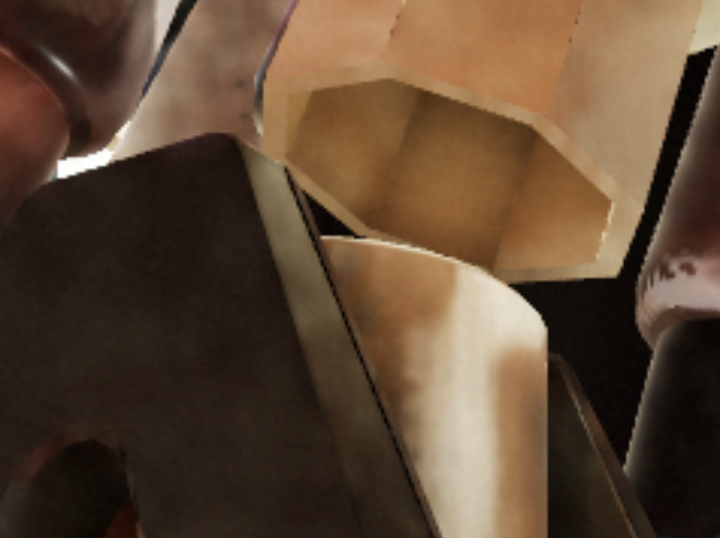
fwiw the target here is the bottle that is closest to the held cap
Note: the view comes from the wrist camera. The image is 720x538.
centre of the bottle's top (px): [444, 180]
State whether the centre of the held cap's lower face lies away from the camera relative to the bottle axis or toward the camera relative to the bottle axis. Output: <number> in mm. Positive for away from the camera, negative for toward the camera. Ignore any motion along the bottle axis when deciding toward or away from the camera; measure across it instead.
7
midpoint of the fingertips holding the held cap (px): [327, 284]
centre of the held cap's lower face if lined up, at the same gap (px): [397, 312]
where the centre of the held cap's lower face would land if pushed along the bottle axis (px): [345, 202]
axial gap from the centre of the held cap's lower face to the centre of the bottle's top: 8 mm
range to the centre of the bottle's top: 10.9 cm
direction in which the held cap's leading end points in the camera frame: [-0.01, -0.79, 0.62]
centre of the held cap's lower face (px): [296, 327]
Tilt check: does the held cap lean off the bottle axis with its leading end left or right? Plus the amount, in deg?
left, 18 degrees
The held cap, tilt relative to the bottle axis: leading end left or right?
left
